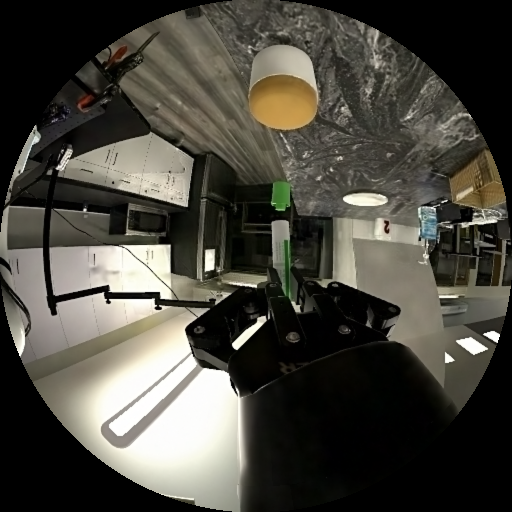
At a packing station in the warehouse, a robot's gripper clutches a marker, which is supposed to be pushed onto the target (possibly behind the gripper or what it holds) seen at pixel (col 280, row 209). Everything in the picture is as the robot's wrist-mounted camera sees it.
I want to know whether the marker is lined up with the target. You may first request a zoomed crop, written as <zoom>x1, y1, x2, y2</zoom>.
<zoom>240, 180, 340, 280</zoom>
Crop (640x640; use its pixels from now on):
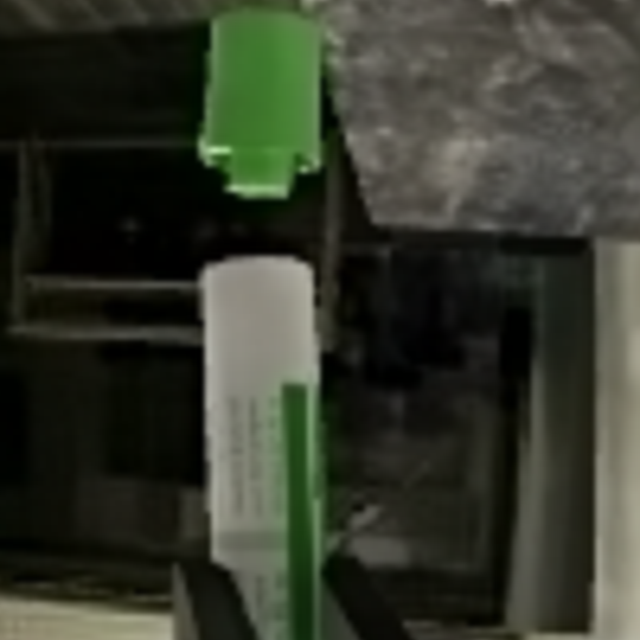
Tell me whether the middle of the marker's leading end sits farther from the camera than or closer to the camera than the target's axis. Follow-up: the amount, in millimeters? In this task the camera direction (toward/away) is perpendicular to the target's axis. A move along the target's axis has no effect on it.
Hard to tell from this view: probably between 15 mm closer and 6 mm farther. A closer look or another angle would help.
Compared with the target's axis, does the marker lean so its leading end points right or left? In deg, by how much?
6 deg left
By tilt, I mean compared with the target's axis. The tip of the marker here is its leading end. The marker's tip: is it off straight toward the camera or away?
Away, by 7°.
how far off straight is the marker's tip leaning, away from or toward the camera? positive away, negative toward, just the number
+7°
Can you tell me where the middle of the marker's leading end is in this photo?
[256, 269]
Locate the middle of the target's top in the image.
[258, 191]
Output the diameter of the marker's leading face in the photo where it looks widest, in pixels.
110
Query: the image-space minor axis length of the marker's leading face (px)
27
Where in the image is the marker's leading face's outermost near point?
[256, 255]
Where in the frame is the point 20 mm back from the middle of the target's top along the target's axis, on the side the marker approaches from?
[252, 321]
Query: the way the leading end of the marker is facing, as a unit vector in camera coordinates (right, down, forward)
[-0.03, -1.00, 0.06]
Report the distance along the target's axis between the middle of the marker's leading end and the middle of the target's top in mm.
12 mm
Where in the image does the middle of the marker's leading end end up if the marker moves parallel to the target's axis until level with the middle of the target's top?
[260, 194]
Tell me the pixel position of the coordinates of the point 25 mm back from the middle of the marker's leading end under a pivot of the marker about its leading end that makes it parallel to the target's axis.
[247, 431]
